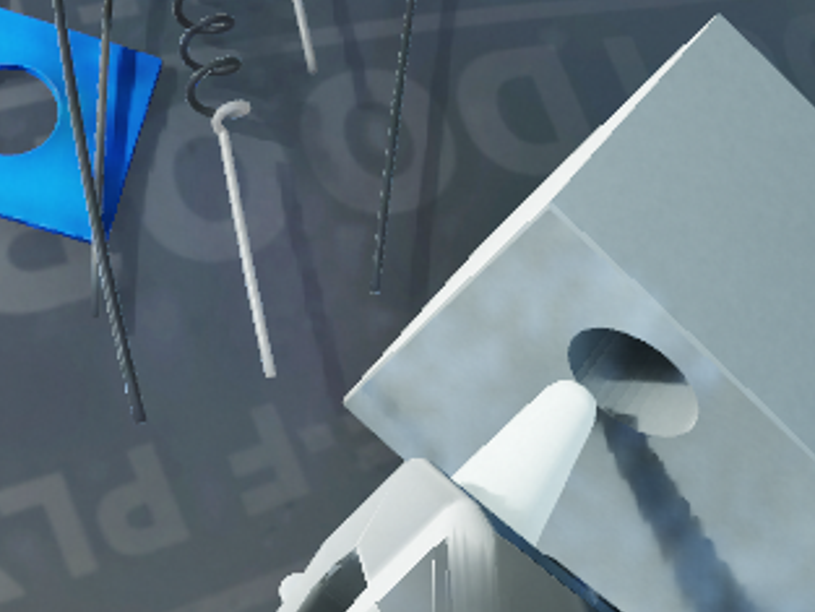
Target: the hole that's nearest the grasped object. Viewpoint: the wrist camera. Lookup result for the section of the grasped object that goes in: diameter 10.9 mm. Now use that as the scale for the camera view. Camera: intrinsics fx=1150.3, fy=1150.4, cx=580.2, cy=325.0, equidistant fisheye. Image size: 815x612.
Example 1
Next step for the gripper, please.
Move the grasped object 4.1 mm right and 3.9 mm closer to the camera. Then push it straight in.
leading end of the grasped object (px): (579, 392)
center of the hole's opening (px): (631, 383)
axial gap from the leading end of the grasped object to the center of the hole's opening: 2.5 mm
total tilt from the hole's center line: 1°
